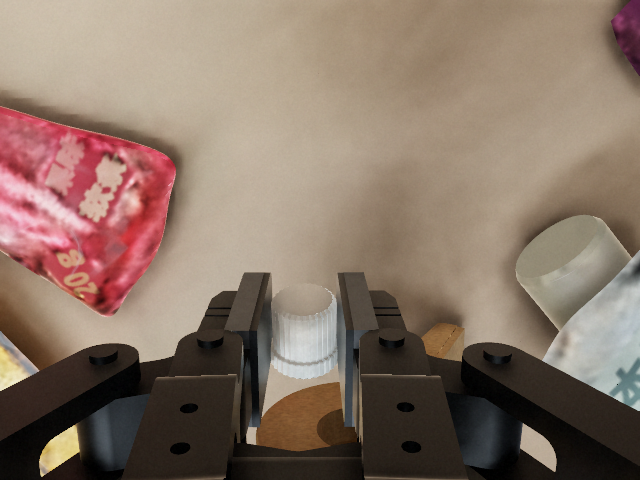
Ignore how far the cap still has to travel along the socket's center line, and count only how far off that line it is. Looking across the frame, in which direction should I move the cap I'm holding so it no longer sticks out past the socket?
To the right.
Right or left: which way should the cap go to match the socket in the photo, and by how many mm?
Right, 13.7 mm
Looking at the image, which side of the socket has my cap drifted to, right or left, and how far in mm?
Left, 13.7 mm
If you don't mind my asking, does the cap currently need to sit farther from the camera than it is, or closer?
farther
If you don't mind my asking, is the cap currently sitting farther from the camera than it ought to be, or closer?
closer
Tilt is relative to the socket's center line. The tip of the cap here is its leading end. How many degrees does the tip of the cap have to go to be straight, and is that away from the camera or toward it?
14°, toward the camera
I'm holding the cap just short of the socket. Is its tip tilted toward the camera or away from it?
Away from the camera.
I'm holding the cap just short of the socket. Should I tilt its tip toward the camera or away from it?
Toward the camera.
